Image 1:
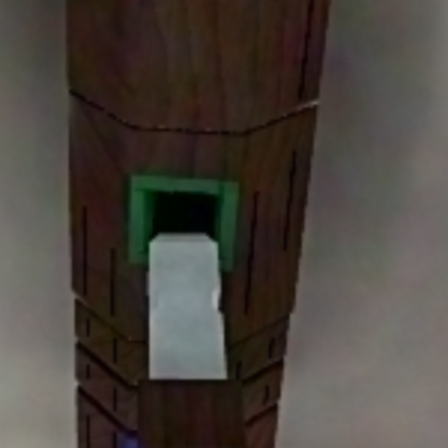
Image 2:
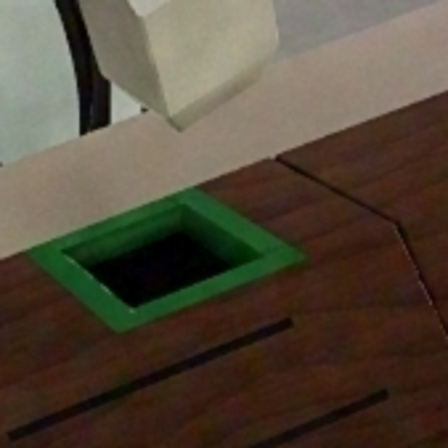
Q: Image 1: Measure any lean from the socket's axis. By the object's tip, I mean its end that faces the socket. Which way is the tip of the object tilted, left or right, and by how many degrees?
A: Left, 6.2 degrees

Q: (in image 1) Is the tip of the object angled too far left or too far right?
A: Too far left

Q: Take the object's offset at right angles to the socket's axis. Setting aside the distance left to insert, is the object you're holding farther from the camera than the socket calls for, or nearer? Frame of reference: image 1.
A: Nearer

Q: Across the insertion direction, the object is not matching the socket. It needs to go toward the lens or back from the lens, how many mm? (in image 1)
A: Back from the lens, 5 mm.

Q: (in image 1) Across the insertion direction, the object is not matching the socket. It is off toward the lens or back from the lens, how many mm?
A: Toward the lens, 5 mm.

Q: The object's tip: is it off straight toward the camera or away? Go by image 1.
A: Toward, by 14.4°.

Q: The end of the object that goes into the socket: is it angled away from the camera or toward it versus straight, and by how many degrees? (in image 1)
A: Toward the camera, 14.4°

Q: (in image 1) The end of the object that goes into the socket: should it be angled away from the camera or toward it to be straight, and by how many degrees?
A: Away from the camera, 14.4°
